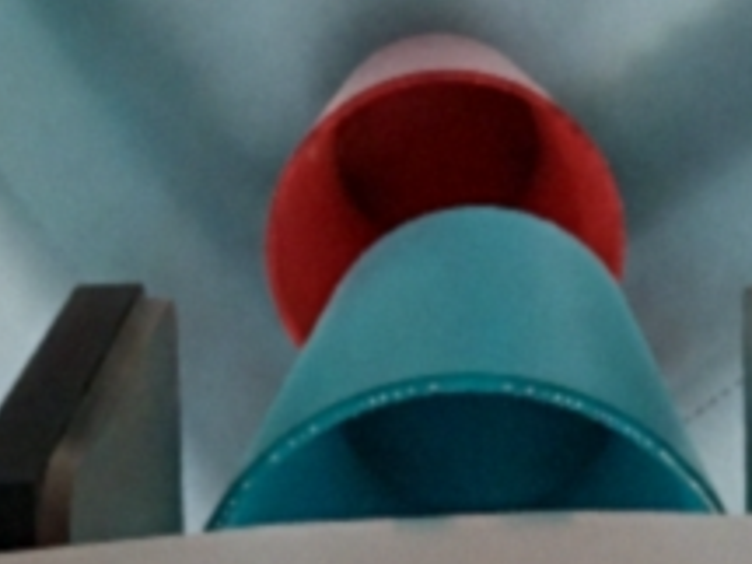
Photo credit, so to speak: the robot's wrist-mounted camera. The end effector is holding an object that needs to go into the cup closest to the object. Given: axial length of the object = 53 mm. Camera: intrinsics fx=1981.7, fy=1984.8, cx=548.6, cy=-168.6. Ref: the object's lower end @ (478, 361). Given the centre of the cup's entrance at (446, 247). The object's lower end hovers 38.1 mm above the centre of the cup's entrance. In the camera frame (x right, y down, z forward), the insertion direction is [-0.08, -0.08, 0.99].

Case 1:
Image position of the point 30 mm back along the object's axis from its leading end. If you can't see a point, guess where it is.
(473, 504)
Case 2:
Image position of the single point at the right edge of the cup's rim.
(614, 226)
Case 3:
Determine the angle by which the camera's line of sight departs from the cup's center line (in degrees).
16 degrees
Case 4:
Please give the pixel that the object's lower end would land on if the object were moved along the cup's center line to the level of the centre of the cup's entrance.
(464, 248)
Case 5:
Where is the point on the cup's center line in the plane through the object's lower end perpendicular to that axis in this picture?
(457, 359)
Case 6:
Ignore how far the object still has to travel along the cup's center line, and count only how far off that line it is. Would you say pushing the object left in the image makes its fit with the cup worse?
No
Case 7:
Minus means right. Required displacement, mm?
2.0 mm
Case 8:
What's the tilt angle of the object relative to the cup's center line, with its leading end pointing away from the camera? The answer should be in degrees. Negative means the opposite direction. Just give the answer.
-3
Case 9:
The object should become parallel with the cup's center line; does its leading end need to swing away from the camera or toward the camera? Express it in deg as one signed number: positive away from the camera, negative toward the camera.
3
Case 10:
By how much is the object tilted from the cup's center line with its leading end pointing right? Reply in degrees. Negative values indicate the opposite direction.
3
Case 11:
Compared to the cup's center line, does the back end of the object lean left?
Yes
